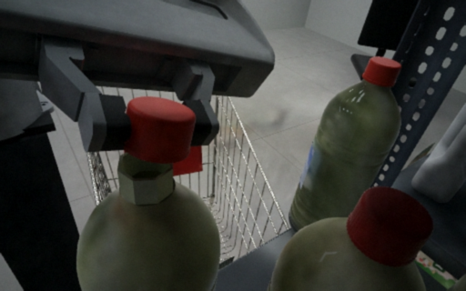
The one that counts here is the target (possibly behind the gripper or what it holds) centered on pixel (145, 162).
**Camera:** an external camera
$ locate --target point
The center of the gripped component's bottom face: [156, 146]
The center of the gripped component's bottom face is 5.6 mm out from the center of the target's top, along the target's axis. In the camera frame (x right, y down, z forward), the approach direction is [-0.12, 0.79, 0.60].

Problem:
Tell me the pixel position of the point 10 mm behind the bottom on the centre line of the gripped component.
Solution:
[159, 126]

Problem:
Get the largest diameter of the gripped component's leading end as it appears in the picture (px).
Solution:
71 px

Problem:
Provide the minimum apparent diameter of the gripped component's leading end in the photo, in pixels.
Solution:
31 px

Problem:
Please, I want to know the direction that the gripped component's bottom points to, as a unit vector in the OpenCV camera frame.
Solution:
[-0.28, 0.88, 0.39]

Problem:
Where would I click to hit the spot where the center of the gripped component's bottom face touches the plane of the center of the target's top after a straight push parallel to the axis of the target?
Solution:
[156, 155]

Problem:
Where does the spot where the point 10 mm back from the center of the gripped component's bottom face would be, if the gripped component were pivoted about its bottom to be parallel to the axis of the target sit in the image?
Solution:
[155, 128]

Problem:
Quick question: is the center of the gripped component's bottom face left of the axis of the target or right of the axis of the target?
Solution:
right

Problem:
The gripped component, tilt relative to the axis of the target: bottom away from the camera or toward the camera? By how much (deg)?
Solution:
toward, 10°

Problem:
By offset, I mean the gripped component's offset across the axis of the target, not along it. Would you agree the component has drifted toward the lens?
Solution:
No

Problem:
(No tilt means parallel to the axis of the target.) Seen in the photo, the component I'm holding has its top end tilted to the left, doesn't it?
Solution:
No
